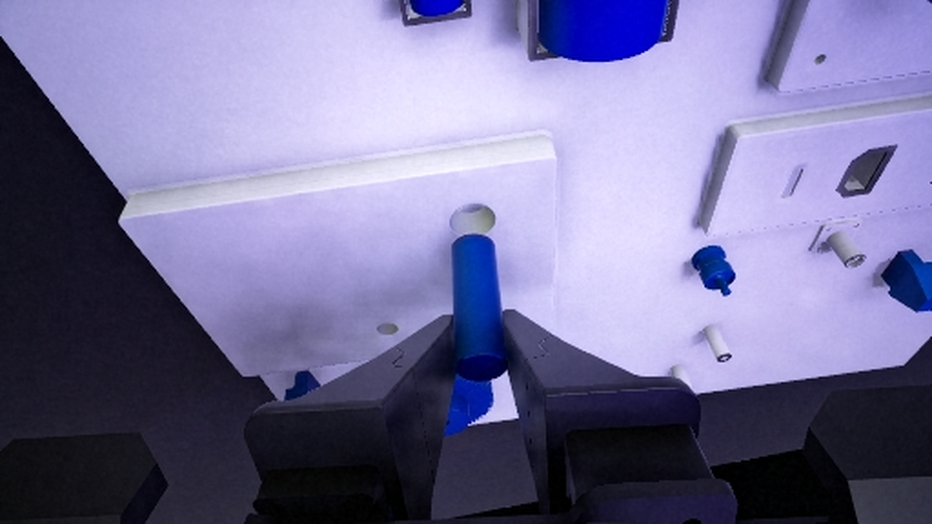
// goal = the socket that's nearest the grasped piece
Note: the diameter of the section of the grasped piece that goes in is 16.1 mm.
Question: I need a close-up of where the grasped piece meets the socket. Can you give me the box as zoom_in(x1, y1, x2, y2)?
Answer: zoom_in(330, 200, 550, 420)
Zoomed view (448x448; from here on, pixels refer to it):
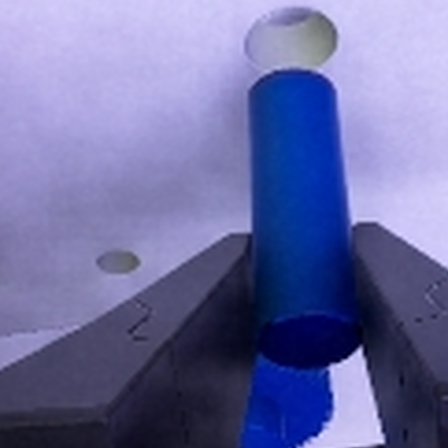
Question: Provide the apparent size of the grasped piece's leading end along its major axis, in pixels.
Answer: 91
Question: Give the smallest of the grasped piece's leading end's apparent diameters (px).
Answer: 62
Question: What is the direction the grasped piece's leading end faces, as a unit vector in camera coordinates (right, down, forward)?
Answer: [-0.04, -0.74, 0.67]
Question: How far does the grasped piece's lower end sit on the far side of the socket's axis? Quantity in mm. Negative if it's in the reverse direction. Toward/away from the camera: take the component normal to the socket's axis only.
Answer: +4
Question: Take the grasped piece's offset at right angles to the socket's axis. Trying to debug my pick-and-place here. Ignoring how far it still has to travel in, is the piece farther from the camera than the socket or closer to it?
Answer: Farther
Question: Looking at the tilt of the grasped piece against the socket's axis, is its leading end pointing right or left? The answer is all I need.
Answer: Right
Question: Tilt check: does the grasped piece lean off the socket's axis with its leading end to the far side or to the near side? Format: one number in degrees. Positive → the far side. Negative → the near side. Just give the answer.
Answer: 0
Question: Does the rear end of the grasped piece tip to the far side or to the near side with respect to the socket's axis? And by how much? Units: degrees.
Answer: 0 degrees
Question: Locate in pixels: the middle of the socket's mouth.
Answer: (291, 43)
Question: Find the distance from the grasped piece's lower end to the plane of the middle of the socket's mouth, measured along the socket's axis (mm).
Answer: 9
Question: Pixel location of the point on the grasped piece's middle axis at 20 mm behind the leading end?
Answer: (298, 186)
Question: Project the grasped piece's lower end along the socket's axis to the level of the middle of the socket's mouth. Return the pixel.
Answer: (286, 61)
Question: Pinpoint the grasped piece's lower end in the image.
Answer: (292, 98)
